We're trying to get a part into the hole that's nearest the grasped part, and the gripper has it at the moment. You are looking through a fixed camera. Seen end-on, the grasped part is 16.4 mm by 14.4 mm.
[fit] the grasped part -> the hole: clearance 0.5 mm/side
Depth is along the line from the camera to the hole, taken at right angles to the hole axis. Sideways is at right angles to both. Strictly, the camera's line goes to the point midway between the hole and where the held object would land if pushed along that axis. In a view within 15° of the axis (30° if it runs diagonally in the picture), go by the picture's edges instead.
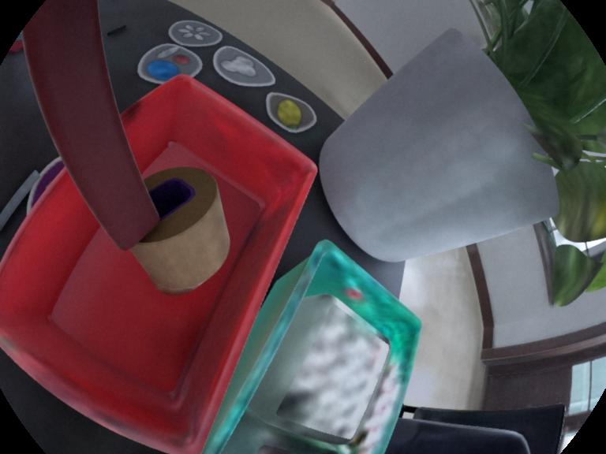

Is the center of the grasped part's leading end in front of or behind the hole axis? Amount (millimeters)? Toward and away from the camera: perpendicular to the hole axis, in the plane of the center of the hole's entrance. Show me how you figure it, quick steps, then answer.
Leading end at (133, 225), hole at (163, 198)
Gap along the axis ≈ 0.7 mm
Pushed straight in, it lands at (134, 227)
Its miss has a component of 10.3 px toward the viewer
Scale that way ≈ 1.83 px/mm
Offset = 10.3 / 1.83 = 5.6 mm
So: In front, 5.6 mm

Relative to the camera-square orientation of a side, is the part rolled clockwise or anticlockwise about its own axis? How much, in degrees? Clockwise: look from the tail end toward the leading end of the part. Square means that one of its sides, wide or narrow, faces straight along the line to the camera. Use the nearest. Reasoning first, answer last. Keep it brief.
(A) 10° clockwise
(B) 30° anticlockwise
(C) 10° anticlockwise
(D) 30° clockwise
Across its leading end, its midline runs from (114, 243) to (152, 209)
Square to the camera, that would run from (112, 241) to (154, 211)
So it's rolled about 10° anticlockwise
So: C

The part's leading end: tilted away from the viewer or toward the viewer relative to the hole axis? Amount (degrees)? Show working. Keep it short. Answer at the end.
If it were straight, the part would be seen about 53° from end-on
It's seen about 52° from end-on
Its tail end leans 53 - 52 = 1° toward the viewer, so its leading end points away from the viewer
So: Away, 1°

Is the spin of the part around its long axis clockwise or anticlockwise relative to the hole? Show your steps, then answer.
Across its leading end, its midline runs from (114, 243) to (152, 209)
Matched to the hole, that would run from (113, 241) to (153, 210)
So it's rolled about 8° anticlockwise
So: Anticlockwise

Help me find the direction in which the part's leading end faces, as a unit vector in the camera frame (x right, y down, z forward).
[-0.08, 0.65, 0.75]

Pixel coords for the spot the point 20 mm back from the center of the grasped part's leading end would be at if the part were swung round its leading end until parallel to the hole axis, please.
(105, 172)
